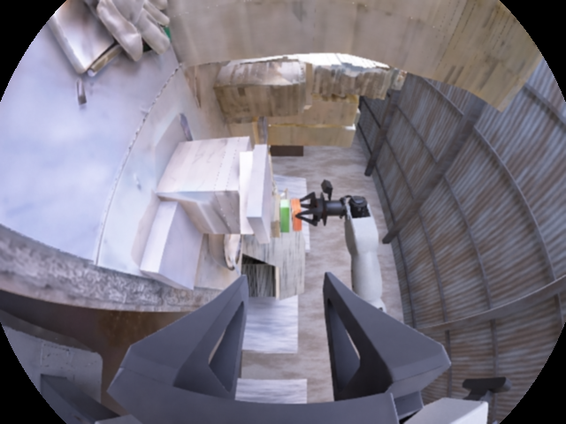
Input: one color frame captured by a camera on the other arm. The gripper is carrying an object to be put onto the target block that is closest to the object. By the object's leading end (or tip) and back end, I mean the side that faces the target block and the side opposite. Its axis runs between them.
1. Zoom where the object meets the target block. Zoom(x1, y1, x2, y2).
zoom(230, 160, 330, 260)
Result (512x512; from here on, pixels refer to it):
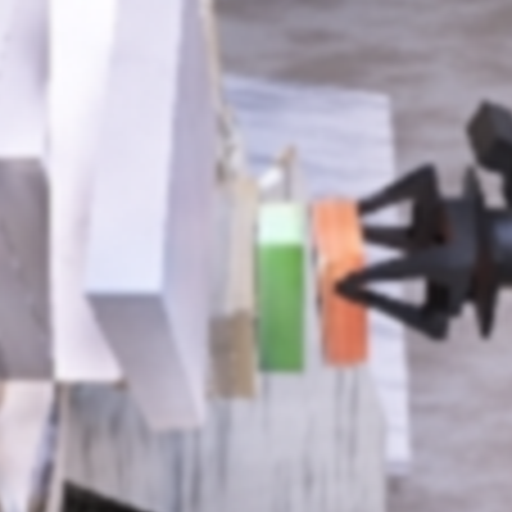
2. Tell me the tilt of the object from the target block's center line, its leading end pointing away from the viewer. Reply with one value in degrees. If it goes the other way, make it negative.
0
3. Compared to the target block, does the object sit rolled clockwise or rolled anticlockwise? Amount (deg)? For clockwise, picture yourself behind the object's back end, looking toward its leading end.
13 deg anticlockwise
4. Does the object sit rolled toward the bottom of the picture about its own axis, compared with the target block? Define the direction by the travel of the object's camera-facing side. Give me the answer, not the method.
Yes
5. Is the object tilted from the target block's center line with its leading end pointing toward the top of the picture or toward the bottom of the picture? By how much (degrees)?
6 deg down
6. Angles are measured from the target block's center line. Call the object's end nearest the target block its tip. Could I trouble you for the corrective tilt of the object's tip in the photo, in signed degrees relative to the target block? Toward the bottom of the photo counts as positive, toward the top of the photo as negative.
-6°
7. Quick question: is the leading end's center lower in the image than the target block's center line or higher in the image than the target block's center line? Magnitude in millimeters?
Can't tell exactly from this view: probably between 3.0 mm higher and 10.0 mm lower. A closer look or another angle would help.
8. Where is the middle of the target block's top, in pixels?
[304, 287]
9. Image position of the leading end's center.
[317, 285]
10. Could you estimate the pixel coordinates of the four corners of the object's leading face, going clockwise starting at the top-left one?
[308, 201], [315, 261], [324, 367], [318, 306]
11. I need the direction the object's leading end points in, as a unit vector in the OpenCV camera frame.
[-0.99, 0.10, 0.03]
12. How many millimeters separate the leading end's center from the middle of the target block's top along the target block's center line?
Can't tell exactly from this far: roughly 0 to 50 mm. A closer look would settle it.
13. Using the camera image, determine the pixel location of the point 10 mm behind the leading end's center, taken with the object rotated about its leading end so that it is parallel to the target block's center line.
[331, 285]
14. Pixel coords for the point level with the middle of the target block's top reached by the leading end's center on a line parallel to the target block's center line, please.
[304, 285]
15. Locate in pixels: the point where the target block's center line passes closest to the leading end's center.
[317, 287]
